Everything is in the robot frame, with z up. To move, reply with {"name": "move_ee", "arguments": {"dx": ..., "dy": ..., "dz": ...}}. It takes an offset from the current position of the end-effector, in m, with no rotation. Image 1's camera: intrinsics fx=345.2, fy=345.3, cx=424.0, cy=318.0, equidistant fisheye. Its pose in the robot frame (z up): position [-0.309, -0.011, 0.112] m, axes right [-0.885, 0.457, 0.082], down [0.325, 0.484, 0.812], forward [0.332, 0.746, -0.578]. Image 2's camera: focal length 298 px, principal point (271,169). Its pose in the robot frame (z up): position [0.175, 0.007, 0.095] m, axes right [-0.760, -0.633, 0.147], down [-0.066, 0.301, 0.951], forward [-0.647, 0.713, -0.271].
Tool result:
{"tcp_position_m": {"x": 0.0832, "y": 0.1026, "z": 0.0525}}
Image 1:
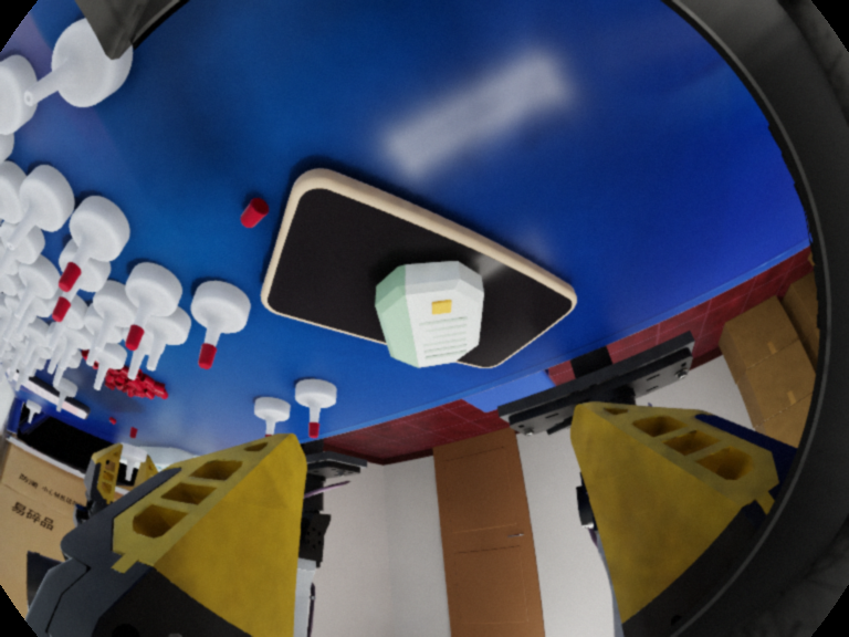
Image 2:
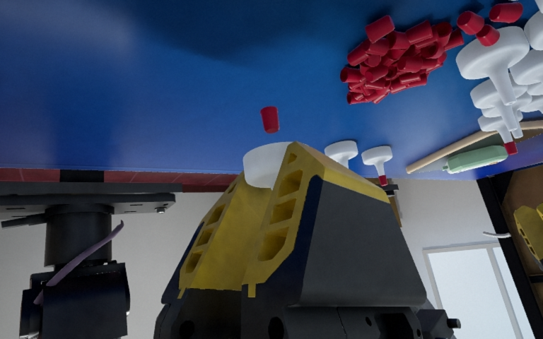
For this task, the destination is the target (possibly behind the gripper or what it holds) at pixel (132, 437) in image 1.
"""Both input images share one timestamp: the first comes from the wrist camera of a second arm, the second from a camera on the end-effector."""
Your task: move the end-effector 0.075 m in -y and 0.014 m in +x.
{"name": "move_ee", "arguments": {"dx": 0.0140, "dy": -0.0750, "dz": 0.0000}}
